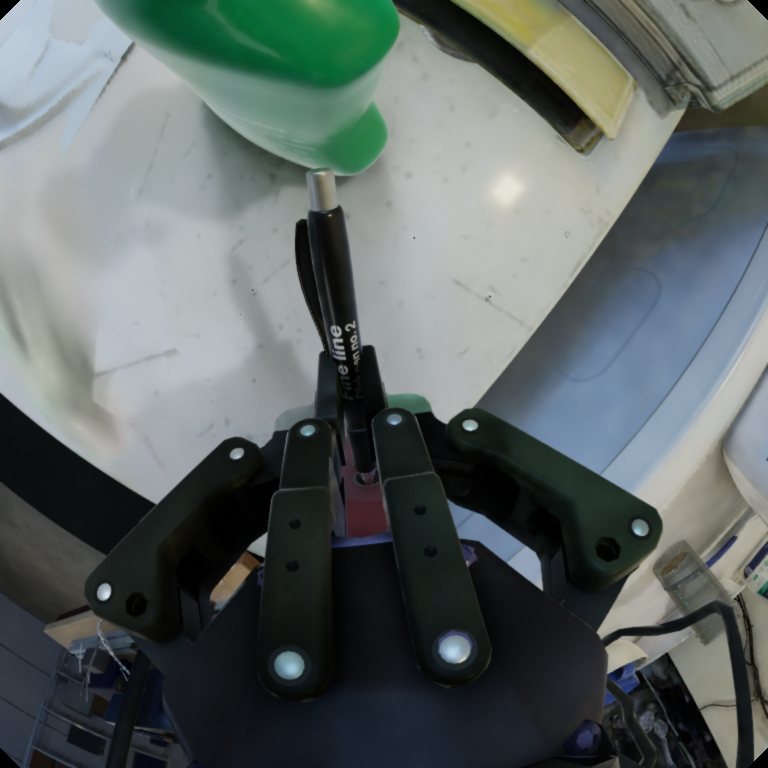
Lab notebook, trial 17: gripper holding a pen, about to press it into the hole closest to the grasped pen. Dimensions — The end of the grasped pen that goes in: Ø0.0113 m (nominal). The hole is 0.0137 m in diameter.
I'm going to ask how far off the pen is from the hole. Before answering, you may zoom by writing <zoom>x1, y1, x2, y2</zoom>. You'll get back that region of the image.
<zoom>300, 400, 420, 520</zoom>
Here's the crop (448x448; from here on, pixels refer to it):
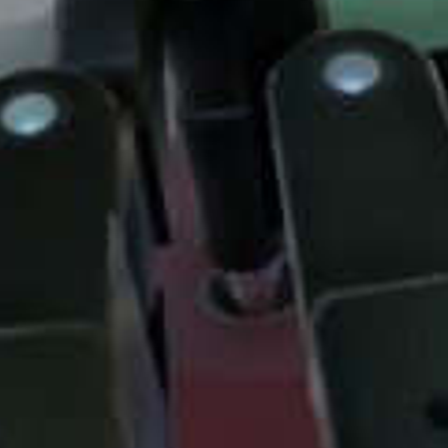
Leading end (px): (257, 311)
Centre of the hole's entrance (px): (255, 286)
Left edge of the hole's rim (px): (208, 293)
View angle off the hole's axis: 51 deg
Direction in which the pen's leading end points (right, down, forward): [0.06, 0.71, 0.71]
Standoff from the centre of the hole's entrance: 0 mm
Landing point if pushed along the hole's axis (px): (258, 313)
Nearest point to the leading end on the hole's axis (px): (255, 284)

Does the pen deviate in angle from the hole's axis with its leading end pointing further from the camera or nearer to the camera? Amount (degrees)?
20 deg further

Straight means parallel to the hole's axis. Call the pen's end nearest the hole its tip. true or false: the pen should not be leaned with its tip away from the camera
true

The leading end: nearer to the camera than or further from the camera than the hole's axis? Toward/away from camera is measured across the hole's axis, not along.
Nearer

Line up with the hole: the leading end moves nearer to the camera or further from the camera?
Further
